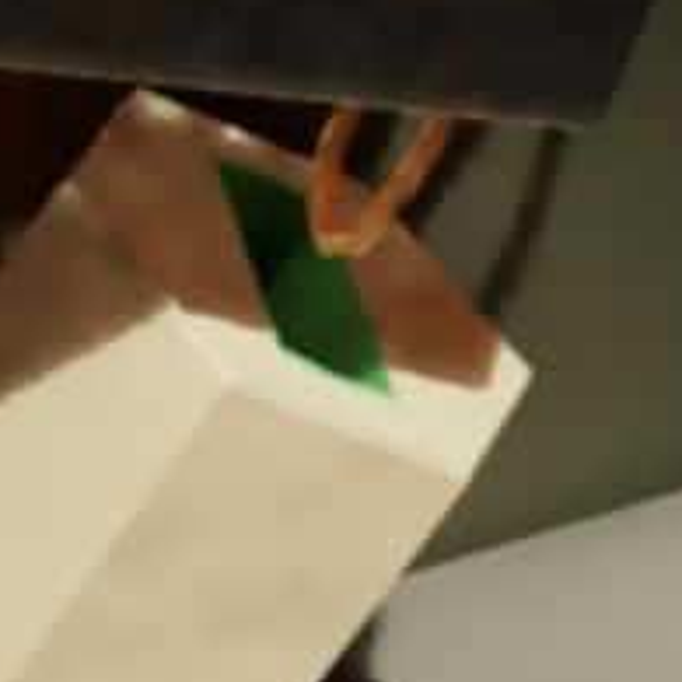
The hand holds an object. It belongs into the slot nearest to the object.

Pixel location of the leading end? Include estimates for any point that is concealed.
[317, 234]
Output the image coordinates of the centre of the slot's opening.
[303, 276]
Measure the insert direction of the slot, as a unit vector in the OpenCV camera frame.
[-0.53, 0.74, 0.41]
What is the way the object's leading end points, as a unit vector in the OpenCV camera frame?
[-0.48, 0.76, 0.44]
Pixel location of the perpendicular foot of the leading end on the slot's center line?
[345, 219]
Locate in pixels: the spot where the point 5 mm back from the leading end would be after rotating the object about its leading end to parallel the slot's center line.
[376, 153]
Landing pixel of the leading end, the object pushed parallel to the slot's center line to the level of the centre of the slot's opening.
[274, 292]
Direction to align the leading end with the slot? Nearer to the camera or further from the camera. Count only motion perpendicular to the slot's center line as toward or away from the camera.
Further
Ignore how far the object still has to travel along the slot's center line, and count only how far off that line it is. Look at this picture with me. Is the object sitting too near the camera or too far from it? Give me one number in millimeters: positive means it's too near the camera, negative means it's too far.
+3 mm
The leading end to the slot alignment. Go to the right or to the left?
Right
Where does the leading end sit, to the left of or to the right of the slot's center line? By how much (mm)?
Left, 1 mm
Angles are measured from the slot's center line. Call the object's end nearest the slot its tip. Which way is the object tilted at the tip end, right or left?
Right
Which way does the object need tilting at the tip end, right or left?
Left
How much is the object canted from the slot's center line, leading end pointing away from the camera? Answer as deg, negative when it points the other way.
2
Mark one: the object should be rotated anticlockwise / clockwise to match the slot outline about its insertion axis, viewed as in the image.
anticlockwise
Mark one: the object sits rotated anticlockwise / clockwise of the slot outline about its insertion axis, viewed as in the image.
clockwise
